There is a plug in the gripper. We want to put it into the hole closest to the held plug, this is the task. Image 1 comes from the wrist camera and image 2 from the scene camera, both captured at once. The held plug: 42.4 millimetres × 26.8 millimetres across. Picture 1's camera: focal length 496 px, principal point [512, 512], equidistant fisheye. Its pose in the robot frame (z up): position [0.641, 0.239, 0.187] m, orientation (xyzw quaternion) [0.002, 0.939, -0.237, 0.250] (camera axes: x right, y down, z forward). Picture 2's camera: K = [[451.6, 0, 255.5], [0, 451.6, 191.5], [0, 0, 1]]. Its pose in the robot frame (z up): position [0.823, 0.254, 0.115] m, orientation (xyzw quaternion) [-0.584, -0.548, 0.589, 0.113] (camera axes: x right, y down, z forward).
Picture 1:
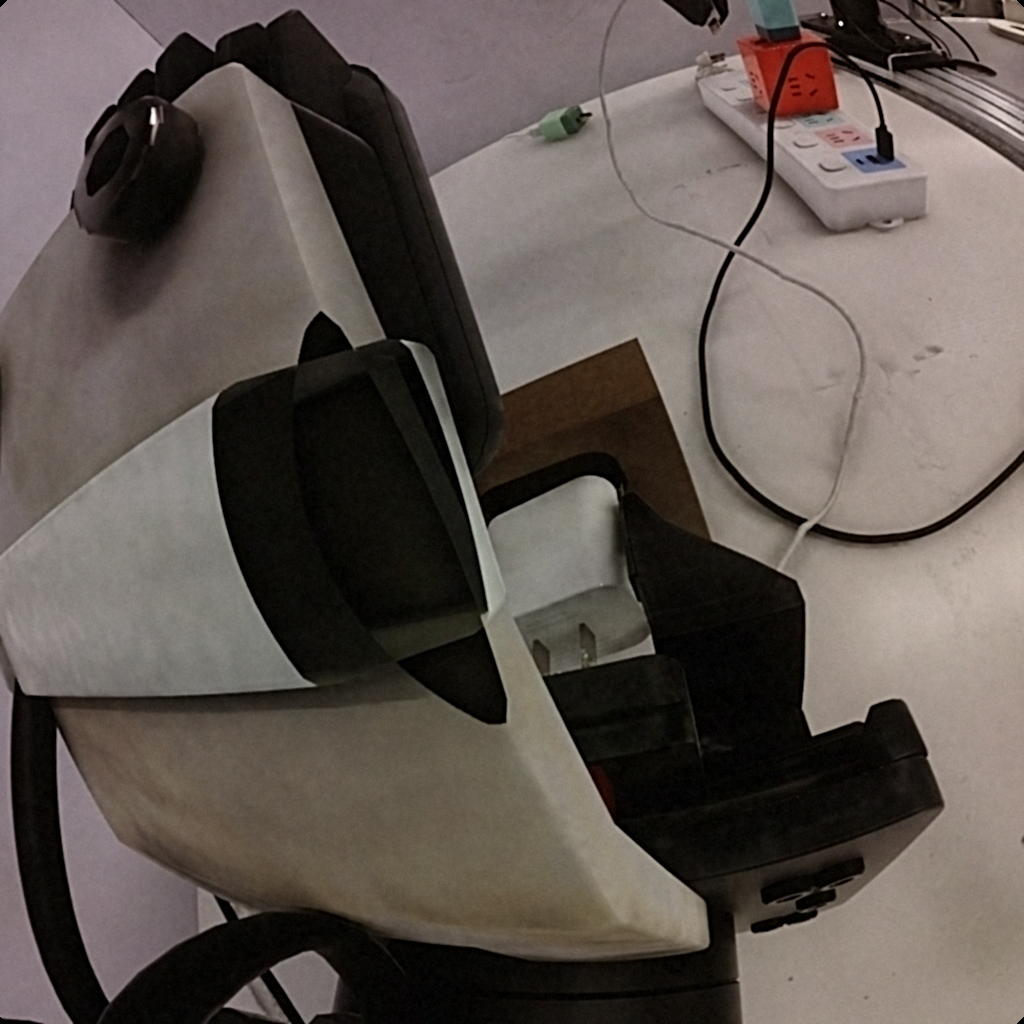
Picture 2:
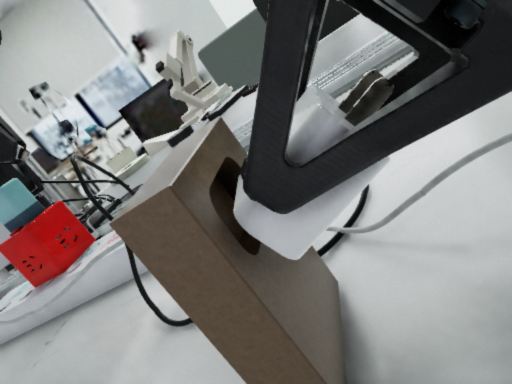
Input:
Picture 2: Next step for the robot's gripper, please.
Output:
Tilt the plug's tail end 19° down in the image and 4° away from the camera, pivoting on its leading end. Turn it 4° clockwise, as seen from its tail end. Move the plug 8.1 mm up in the image. Then push it straight in.

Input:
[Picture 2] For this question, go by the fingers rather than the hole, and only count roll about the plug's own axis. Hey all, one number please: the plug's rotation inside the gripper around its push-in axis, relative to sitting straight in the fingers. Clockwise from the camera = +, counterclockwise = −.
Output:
-11°

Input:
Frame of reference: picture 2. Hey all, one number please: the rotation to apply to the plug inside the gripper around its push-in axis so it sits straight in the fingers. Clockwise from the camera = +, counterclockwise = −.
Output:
11°
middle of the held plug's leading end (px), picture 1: [558, 526]
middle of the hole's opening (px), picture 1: [554, 494]
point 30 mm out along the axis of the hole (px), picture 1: [569, 586]
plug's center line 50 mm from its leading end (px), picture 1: [565, 665]
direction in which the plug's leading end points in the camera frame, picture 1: [0.04, -0.63, 0.78]
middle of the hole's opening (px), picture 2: [241, 202]
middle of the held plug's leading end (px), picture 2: [267, 213]
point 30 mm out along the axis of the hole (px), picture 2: [314, 159]
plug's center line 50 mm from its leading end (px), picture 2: [365, 97]
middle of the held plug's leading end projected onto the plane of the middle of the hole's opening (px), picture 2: [252, 222]
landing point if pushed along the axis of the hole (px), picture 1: [555, 509]
